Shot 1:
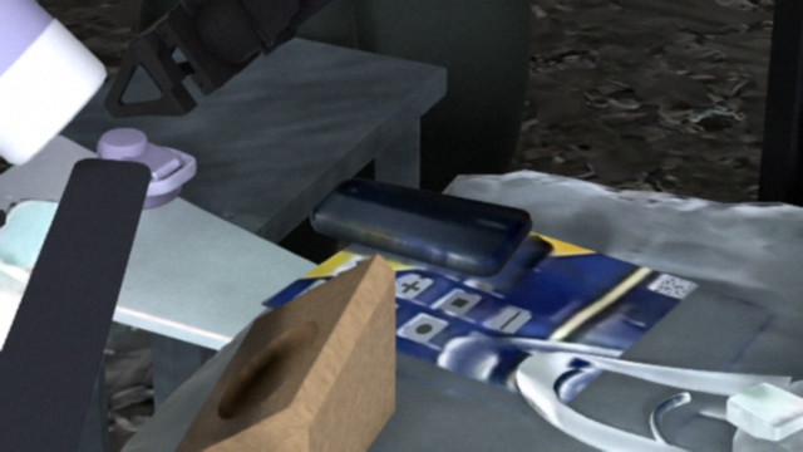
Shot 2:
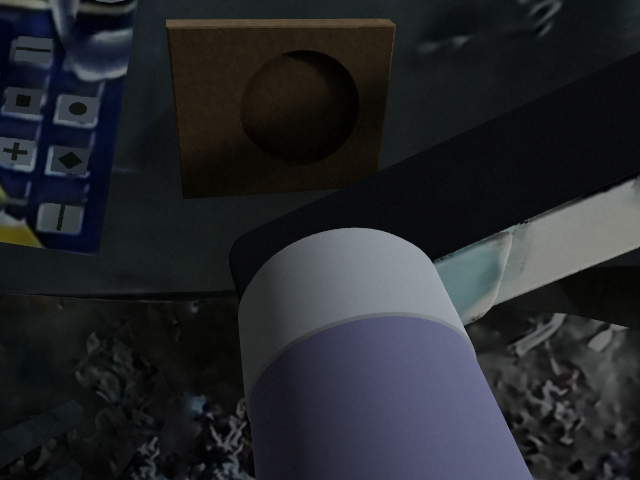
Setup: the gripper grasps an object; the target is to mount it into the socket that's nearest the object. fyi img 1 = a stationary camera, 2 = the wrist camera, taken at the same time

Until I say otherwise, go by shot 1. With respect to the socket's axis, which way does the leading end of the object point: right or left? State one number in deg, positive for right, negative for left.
+3
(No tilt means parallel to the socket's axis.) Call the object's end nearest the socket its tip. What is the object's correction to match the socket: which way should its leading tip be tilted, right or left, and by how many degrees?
Left, 3 degrees
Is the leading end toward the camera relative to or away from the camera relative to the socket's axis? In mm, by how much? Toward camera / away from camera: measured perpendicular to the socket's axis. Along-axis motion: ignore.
away, 12.6 mm
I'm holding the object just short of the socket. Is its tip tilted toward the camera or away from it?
Toward the camera.
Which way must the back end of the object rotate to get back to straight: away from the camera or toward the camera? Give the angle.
Toward the camera, 5°
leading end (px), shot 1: (65, 121)
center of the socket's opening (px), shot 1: (267, 369)
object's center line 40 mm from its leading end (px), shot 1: (6, 66)
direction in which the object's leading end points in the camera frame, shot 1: [0.70, 0.68, 0.20]
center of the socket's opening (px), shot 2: (300, 111)
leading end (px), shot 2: (337, 297)
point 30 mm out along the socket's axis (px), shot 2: (311, 132)
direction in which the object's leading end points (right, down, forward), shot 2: [-0.18, -0.65, 0.74]
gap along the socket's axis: 164.9 mm
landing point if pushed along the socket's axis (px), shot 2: (269, 112)
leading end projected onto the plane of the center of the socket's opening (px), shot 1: (281, 346)
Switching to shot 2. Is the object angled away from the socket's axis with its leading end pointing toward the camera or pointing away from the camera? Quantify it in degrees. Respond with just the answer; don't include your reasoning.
toward, 5°
